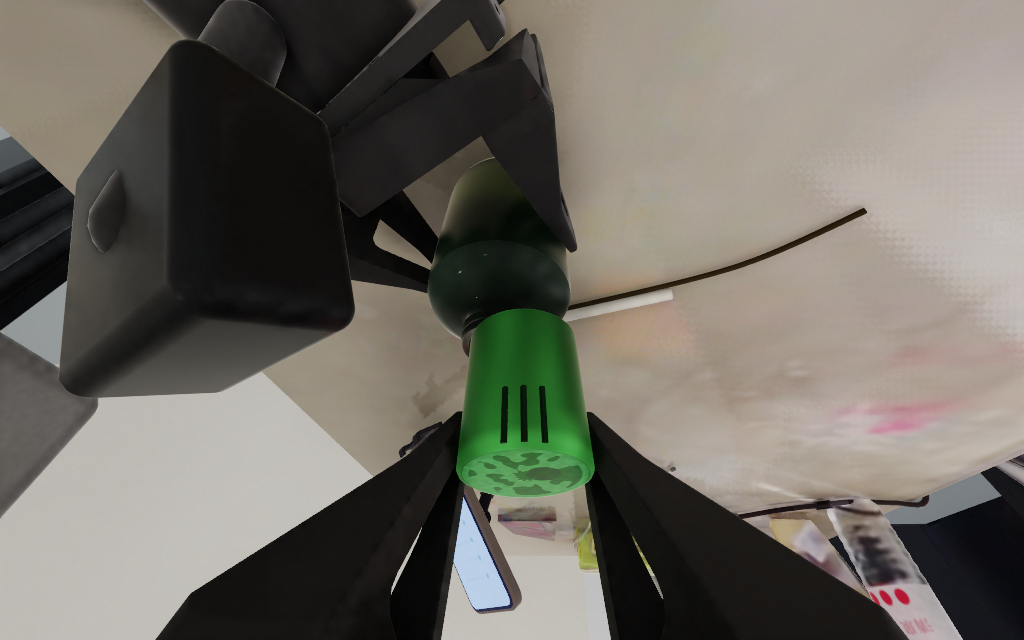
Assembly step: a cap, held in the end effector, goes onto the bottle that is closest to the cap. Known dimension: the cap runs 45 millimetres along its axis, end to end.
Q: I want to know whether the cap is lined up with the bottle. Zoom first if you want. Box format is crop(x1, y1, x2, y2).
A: crop(410, 270, 670, 530)
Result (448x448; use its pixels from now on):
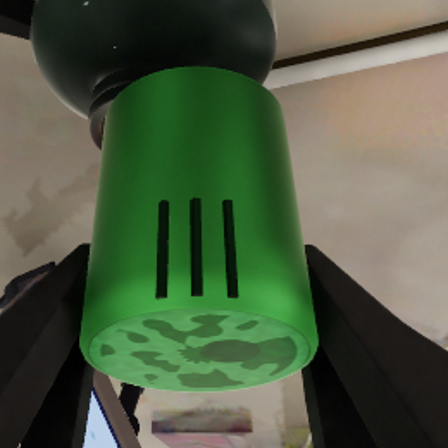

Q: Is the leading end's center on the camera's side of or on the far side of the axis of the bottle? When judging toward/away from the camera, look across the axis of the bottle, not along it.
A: camera's side

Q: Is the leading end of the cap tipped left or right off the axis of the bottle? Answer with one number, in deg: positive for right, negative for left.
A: -1

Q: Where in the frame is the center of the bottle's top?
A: [147, 136]

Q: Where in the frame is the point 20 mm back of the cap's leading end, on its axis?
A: [196, 213]

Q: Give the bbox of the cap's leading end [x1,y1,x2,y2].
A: [104, 65, 285, 180]

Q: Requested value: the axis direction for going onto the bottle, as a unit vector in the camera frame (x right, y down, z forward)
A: [0.03, -0.73, 0.68]

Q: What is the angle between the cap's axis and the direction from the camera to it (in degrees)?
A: 50

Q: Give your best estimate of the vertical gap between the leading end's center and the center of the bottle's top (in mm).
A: 3.5

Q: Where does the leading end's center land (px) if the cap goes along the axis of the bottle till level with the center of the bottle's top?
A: [194, 115]

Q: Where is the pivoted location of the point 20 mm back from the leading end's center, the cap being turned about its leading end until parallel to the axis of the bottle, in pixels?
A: [194, 214]
